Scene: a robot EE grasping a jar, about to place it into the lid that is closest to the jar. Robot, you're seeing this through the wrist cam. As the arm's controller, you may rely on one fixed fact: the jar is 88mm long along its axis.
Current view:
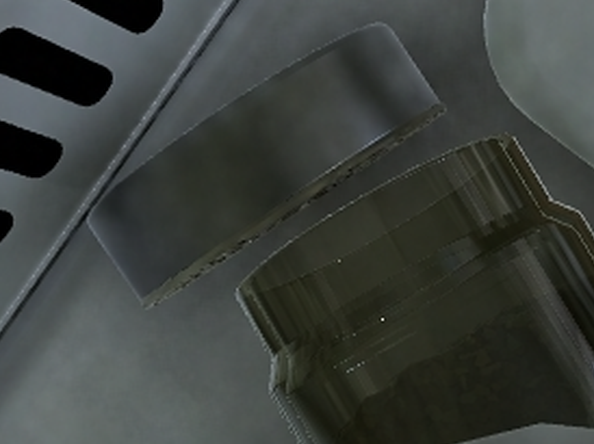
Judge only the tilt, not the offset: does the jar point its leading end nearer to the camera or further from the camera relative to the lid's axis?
Further
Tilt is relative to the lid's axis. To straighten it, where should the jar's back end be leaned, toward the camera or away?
It should be leaned away from the camera.
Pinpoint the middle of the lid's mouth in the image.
(295, 209)
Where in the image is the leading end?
(374, 216)
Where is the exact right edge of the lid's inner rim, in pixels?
(430, 117)
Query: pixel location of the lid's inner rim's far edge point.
(299, 209)
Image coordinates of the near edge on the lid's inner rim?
(289, 208)
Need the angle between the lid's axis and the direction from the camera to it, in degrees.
89
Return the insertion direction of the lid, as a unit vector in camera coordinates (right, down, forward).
[-0.56, -0.83, -0.05]
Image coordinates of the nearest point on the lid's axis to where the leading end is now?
(323, 250)
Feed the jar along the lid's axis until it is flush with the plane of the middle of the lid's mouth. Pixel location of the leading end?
(346, 174)
